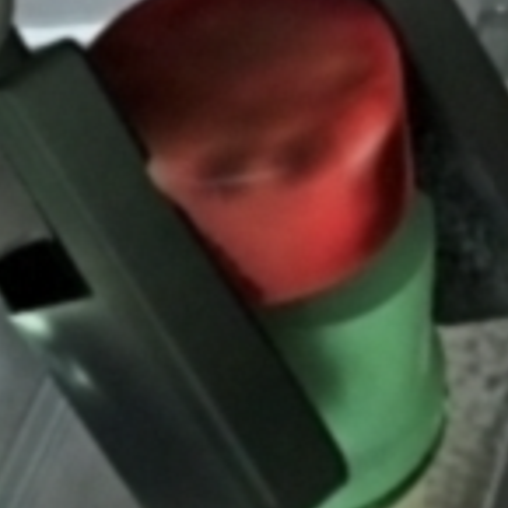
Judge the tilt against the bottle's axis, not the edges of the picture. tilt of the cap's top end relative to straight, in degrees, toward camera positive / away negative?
-7.2°

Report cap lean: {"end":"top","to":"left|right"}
{"end":"top","to":"left"}

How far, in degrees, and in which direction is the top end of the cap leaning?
7.6° to the left

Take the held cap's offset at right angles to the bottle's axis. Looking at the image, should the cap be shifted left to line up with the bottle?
No

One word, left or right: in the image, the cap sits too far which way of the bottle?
left

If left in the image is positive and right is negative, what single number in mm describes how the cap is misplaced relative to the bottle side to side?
+3 mm
